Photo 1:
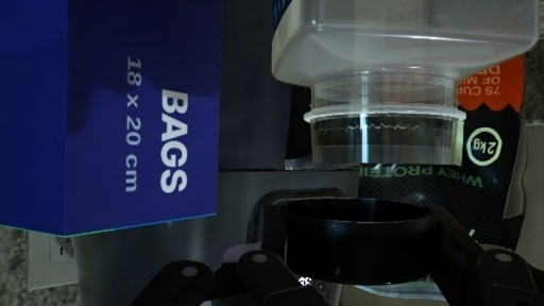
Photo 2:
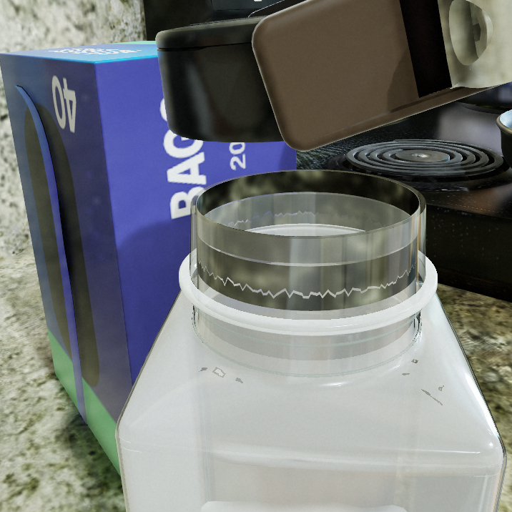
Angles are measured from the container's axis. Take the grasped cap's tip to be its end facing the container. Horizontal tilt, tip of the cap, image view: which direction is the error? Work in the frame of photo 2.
Right
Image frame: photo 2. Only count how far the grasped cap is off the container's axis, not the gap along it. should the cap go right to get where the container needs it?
yes
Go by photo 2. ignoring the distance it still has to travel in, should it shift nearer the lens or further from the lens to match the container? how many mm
nearer the lens, 8.8 mm
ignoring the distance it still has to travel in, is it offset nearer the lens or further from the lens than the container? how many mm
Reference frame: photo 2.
further from the lens, 8.8 mm
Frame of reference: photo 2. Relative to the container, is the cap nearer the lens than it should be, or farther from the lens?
Farther
